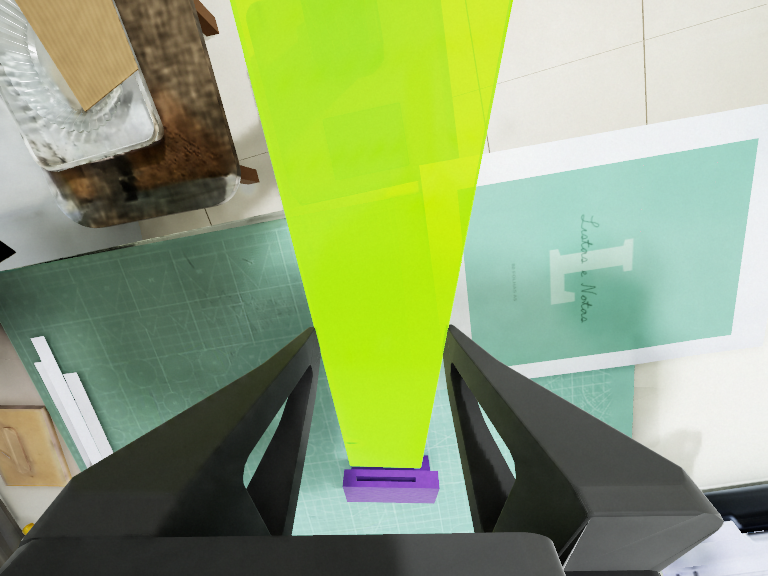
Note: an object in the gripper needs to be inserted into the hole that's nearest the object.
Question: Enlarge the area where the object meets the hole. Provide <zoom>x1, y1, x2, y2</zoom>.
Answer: <zoom>260, 320, 510, 570</zoom>
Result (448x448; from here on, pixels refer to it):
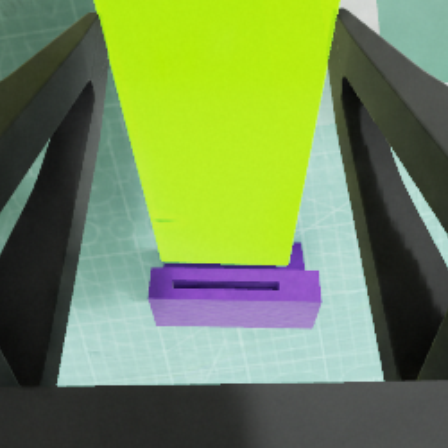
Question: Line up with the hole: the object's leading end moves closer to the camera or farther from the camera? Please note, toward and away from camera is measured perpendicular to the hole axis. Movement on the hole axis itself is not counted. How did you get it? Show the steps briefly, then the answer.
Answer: Leading end at [224, 260], hole at [225, 285]
Gap along the axis ≈ 54.5 mm
Pushed straight in, it lands at [225, 303]
Its miss has a component of 18.4 px closer to the camera
Scale that way ≈ 2.48 px/mm
Offset = 18.4 / 2.48 = 7.4 mm
Answer: farther
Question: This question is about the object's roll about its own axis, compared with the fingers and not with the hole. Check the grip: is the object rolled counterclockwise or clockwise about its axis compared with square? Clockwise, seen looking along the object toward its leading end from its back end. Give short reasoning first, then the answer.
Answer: Across its leading end, its midline runs from [162, 258] to [287, 262]
Square in the fingers, that would run from [162, 261] to [287, 259]
So it's rolled about 2° clockwise
Answer: clockwise
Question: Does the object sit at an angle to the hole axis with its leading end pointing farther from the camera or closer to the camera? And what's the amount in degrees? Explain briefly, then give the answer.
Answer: If it were straight, the object would be seen about 18° from end-on
It's seen about 18° from end-on
Its back end leans 18 - 18 = 0°
Answer: 0°
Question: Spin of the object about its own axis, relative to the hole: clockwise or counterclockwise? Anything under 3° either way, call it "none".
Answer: none
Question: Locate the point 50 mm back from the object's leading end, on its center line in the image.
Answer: [222, 207]
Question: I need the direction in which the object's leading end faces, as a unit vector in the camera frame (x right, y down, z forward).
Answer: [0.01, 0.74, 0.67]
